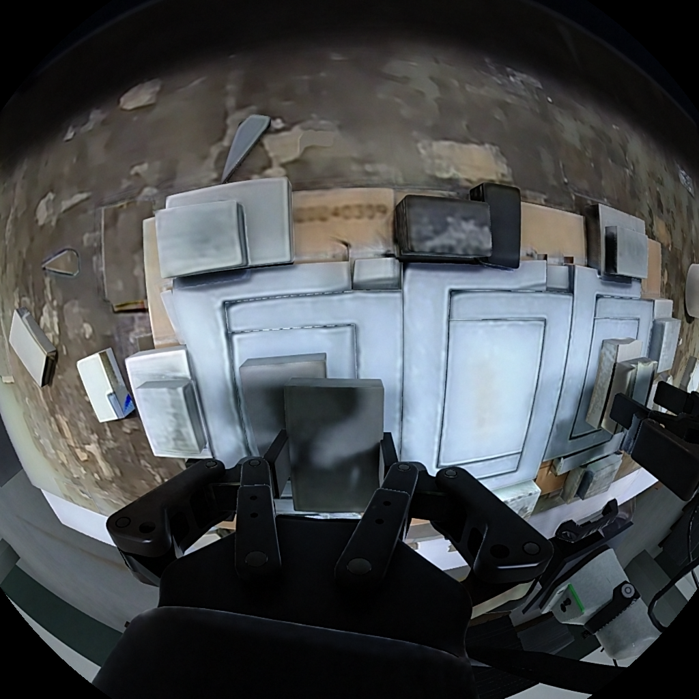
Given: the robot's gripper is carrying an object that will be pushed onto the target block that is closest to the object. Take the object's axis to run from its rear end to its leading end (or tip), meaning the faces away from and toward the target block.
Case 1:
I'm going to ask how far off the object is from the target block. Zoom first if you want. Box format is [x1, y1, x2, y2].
[130, 280, 470, 620]
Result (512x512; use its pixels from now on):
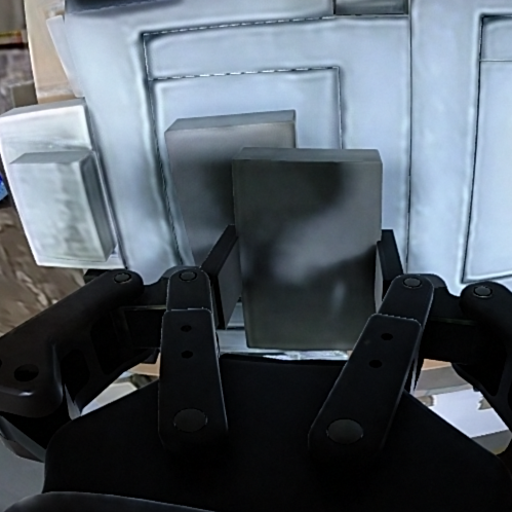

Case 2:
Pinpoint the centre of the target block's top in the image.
[240, 221]

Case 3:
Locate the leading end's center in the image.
[311, 245]

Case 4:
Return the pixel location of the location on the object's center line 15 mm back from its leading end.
[308, 264]

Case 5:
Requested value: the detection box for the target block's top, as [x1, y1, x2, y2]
[162, 121, 310, 298]

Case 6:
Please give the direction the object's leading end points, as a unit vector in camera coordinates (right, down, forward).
[0.03, -0.15, 0.99]

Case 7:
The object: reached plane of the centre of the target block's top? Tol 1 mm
No

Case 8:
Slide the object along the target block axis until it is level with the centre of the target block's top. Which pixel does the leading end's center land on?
[311, 229]

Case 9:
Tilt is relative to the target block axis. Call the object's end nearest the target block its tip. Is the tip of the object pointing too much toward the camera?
No

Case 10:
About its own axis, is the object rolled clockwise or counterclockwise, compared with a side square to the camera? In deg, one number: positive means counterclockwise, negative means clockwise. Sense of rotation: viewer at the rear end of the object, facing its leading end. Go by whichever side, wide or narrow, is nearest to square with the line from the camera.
9

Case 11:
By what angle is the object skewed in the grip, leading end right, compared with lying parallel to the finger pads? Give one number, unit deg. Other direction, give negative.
0
